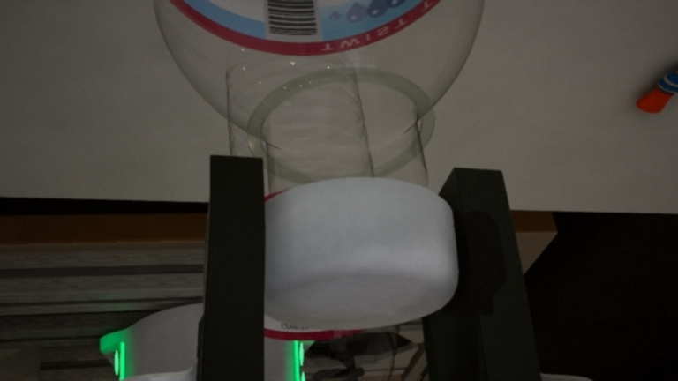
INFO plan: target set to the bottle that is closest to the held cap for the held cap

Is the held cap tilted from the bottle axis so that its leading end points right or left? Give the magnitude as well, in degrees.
right, 3°
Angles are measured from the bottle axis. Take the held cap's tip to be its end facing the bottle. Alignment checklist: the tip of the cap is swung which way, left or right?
right
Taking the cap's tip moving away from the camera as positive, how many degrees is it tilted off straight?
-5°
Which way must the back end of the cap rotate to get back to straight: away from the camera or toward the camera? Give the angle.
Toward the camera, 5°
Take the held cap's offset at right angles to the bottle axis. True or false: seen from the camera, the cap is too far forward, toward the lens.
False
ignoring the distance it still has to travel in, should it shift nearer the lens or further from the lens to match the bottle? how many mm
nearer the lens, 2.1 mm
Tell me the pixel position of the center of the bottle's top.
x=349, y=192
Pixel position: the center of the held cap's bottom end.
x=350, y=223
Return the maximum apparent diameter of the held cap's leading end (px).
205 px
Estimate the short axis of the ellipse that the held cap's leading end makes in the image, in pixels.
85 px
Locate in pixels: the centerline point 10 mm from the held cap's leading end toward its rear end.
x=354, y=291
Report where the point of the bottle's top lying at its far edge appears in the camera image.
x=354, y=231
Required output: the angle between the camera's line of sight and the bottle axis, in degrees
58°
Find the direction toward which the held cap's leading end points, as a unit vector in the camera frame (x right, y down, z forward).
[-0.05, -0.89, 0.46]
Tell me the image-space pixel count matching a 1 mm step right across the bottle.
7.1
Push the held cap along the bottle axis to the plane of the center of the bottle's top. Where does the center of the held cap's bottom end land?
x=347, y=200
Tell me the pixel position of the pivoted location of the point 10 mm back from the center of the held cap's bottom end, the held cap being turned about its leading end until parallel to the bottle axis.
x=358, y=288
